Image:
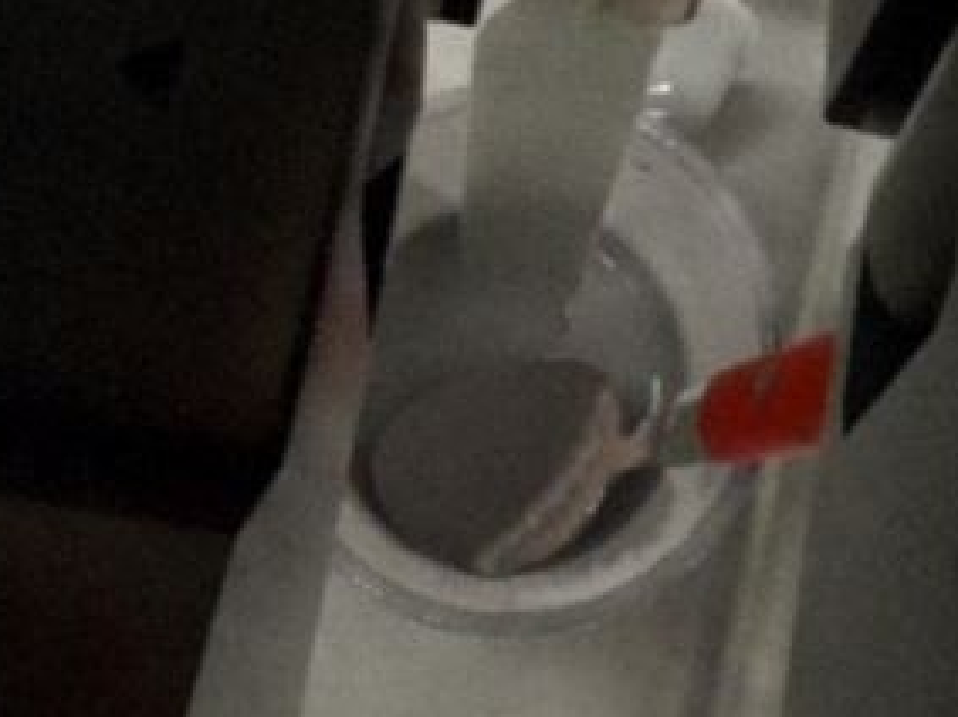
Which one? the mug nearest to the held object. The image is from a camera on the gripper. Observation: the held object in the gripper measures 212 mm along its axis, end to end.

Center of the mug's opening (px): [519, 341]
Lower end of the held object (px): [526, 328]
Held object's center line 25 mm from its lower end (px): [539, 276]
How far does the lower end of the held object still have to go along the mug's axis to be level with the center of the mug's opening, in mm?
Hard to tell when looking along the axis: roughly 0 to 21 mm. A look from the side would settle it.
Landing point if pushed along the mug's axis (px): [523, 337]
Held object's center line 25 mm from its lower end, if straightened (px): [531, 309]
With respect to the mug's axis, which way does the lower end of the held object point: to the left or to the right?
Left
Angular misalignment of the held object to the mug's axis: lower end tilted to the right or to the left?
Left
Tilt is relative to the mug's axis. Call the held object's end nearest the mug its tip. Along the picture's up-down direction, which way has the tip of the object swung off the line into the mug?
Downward
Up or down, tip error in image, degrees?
Down 10°
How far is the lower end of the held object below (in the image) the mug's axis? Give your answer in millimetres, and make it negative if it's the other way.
-0.5
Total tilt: 10 degrees
